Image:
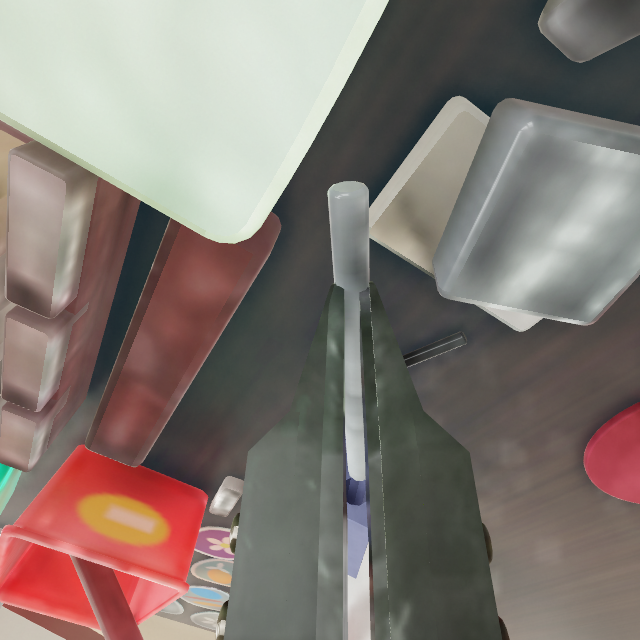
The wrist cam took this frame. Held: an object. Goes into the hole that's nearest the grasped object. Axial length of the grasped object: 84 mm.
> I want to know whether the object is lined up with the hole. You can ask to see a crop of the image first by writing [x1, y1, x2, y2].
[300, 380, 440, 520]
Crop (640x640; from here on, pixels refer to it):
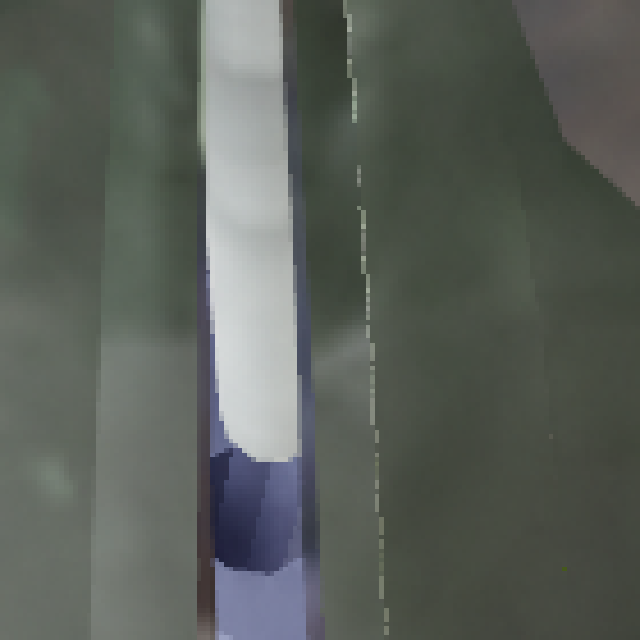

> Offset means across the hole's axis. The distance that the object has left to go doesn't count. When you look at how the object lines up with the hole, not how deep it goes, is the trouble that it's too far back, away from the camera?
No
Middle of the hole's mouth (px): x=251, y=508
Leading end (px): x=272, y=419
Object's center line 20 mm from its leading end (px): x=264, y=231
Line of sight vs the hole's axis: 29 deg
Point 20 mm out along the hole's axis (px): x=287, y=347
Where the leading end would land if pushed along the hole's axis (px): x=246, y=530
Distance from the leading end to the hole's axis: 1.7 mm
